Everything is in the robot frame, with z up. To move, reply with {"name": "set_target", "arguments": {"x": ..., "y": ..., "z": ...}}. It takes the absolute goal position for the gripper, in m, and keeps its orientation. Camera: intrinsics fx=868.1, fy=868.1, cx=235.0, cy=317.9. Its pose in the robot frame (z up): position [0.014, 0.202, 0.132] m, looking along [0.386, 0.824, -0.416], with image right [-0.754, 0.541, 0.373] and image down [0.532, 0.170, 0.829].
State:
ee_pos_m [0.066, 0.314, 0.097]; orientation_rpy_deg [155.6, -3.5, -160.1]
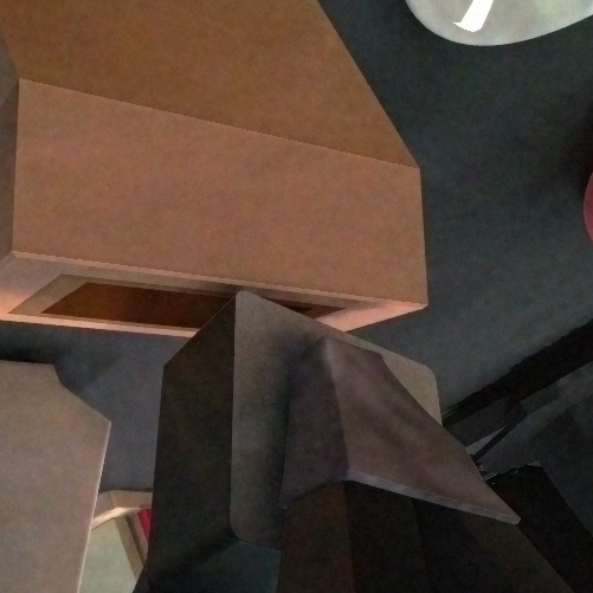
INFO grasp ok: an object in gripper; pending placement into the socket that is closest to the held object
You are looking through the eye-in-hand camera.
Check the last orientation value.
[155.6, -3.5, -160.1]
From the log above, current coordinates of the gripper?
[0.066, 0.314, 0.097]
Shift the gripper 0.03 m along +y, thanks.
{"name": "set_target", "arguments": {"x": 0.066, "y": 0.344, "z": 0.097}}
